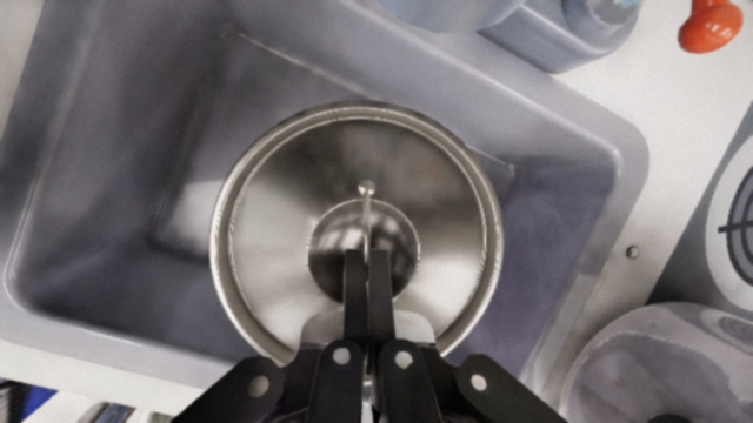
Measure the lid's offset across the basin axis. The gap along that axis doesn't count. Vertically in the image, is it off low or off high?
Low
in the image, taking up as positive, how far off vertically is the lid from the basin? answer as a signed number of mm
-11.6 mm
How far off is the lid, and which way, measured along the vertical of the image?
11.6 mm toward the bottom
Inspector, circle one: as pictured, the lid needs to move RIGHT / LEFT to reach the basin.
Left
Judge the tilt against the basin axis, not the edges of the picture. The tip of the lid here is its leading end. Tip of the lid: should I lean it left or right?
Left.
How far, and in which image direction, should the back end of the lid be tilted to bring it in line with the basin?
3° to the right
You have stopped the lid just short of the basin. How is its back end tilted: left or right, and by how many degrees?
Left, 3°
